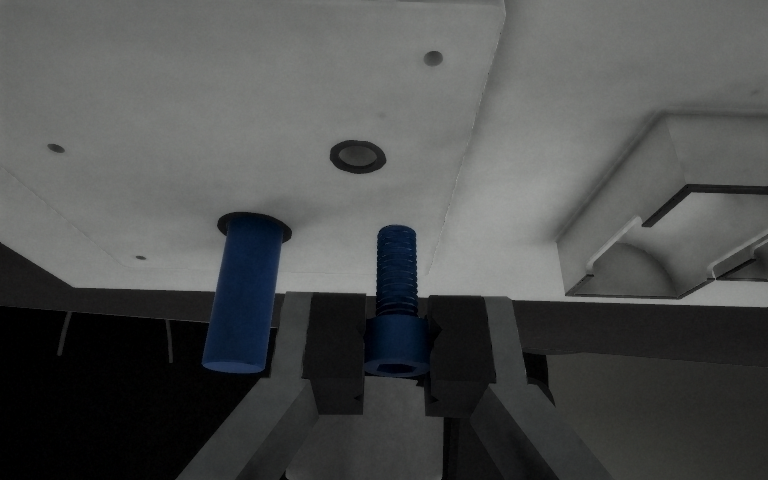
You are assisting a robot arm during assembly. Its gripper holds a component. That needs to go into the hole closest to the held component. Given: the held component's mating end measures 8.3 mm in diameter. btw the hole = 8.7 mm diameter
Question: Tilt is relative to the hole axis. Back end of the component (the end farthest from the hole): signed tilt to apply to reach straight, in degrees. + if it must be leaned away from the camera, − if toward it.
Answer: 4°
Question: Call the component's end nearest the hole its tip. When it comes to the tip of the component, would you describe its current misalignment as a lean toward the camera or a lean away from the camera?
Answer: Away
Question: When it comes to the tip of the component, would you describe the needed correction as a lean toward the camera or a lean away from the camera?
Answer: Toward
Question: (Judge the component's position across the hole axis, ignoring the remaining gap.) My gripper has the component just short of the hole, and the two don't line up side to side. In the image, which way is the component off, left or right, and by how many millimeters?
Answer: Right, 9.1 mm
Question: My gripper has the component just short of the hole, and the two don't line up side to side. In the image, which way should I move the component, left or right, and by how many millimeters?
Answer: Left, 9.1 mm
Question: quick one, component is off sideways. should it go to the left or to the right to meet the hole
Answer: to the left
